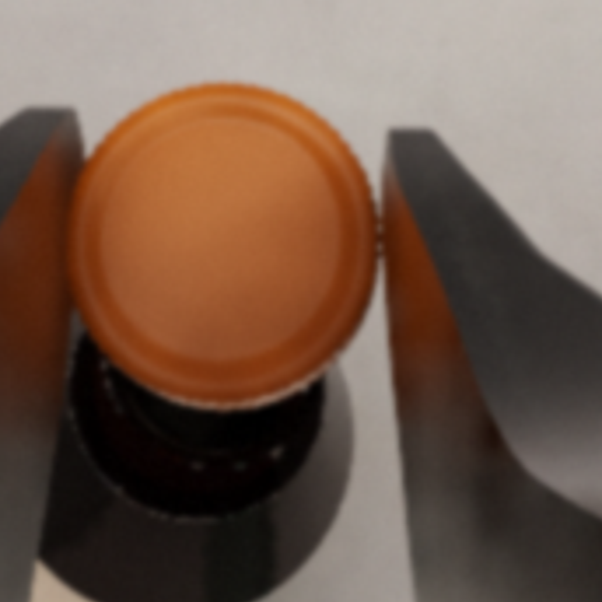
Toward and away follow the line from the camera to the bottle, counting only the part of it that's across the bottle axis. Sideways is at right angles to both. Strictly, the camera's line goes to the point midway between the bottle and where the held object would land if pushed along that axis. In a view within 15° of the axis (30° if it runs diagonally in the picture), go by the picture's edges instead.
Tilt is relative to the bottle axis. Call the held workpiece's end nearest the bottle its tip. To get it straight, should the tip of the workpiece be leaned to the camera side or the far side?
Lean it 17° to the camera side.
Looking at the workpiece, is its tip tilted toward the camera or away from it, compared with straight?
away
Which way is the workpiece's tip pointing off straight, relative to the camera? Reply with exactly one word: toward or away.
away
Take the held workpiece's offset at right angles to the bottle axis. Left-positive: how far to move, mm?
-3 mm
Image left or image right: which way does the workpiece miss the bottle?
Image left
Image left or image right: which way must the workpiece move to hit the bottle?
Image right
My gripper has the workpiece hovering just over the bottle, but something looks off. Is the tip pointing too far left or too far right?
Too far right.
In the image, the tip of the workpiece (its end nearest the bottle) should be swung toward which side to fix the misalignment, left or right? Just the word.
left
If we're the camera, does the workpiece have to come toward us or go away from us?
toward us
